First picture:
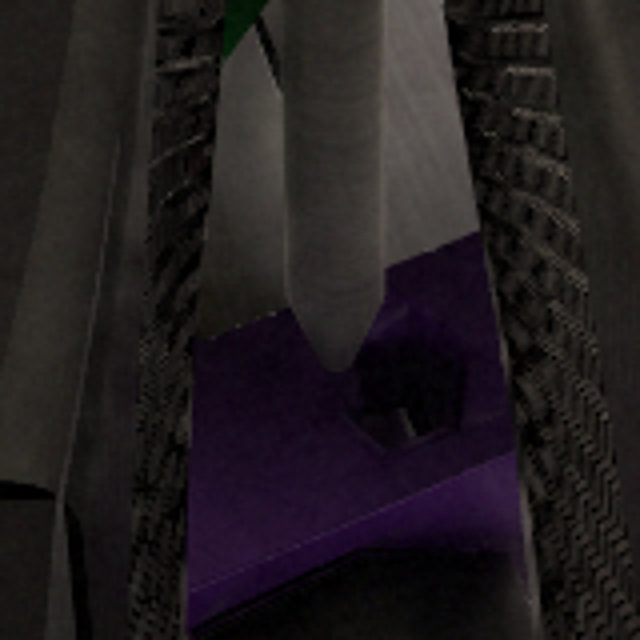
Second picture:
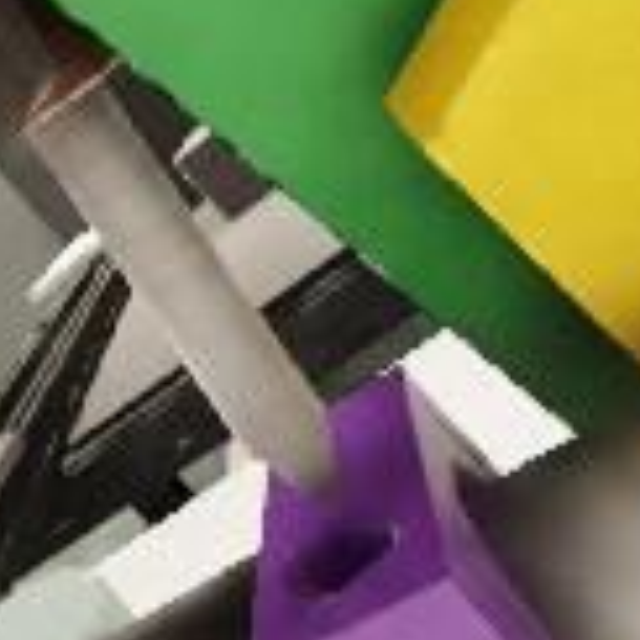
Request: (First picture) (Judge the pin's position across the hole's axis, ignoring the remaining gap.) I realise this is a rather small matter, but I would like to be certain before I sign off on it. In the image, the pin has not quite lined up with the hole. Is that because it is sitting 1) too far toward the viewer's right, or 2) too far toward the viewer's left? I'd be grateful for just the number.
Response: 2
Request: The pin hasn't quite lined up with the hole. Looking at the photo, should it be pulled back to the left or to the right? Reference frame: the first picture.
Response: It should be pulled back to the right.
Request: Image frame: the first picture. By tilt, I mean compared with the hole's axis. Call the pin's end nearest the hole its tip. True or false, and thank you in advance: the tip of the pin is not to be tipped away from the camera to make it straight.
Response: False
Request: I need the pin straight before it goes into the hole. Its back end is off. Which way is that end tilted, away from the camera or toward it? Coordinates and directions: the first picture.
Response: Away from the camera.
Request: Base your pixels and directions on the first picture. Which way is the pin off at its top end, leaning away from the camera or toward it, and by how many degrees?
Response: Away from the camera, 11.5°
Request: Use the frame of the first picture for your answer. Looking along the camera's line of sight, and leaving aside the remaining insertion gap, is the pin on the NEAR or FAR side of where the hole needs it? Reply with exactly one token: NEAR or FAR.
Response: FAR
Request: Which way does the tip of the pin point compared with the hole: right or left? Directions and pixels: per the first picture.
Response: Left
